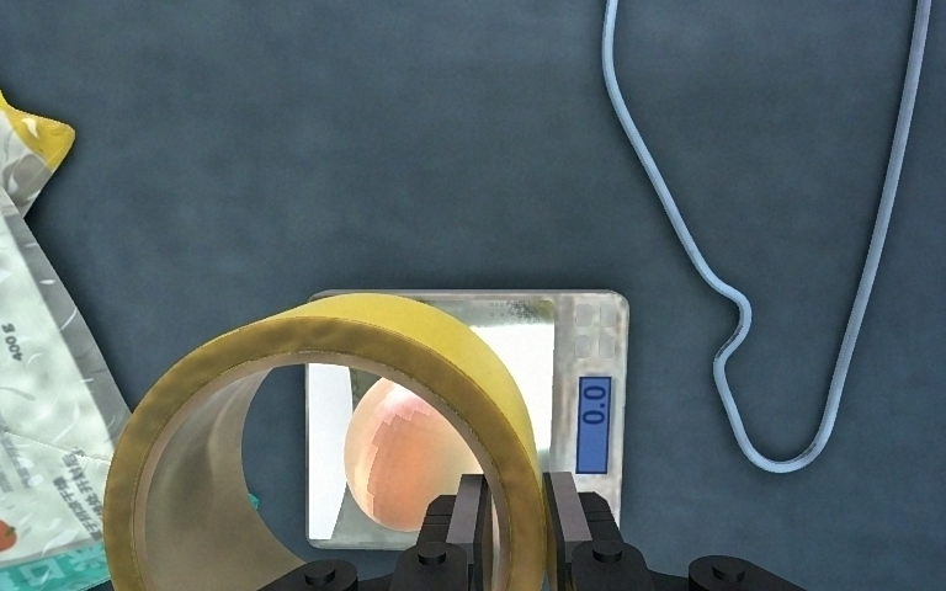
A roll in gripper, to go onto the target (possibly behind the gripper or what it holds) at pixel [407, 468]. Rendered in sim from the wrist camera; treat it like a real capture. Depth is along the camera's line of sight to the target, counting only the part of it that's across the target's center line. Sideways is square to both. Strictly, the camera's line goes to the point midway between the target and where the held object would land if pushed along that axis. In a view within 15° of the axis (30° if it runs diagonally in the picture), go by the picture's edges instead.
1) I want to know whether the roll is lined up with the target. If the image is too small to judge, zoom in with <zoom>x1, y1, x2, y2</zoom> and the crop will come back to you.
<zoom>140, 101, 630, 591</zoom>
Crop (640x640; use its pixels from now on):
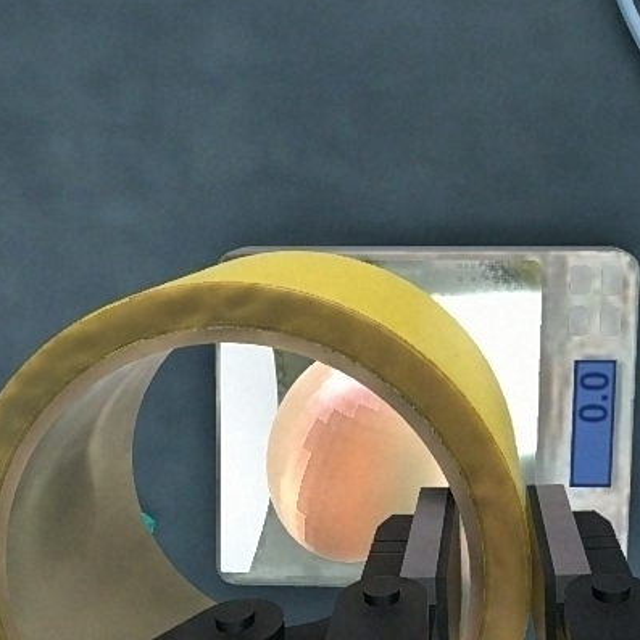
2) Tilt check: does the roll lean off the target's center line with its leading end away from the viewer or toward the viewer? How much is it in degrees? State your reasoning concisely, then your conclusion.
Leading end at [300, 465]
50 mm back along its center line: [237, 568]
If it were straight, that would be at [240, 565]
The difference has a component of 3.2 px away from the viewer
At about 5.41 px/mm, that's 3.2 / 5.41 = 0.6 mm
Its rear end leans asin(0.6 / 50) = 1° that way, so its leading end points toward the viewer
Answer: Toward, 1 degree
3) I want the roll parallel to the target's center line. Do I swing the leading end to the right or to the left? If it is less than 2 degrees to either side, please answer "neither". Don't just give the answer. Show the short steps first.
Leading end at [300, 465]
50 mm back along its center line: [237, 568]
If it were straight, that would be at [240, 565]
The difference has a component of 1.7 px to the left
At about 5.72 px/mm, that's 1.7 / 5.72 = 0.3 mm
Its rear end leans asin(0.3 / 50) = 0° that way
Answer: neither
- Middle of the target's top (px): [349, 480]
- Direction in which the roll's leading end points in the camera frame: [0.06, -0.10, 0.99]
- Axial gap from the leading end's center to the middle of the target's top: 3.7 mm
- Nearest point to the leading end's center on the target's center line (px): [347, 485]
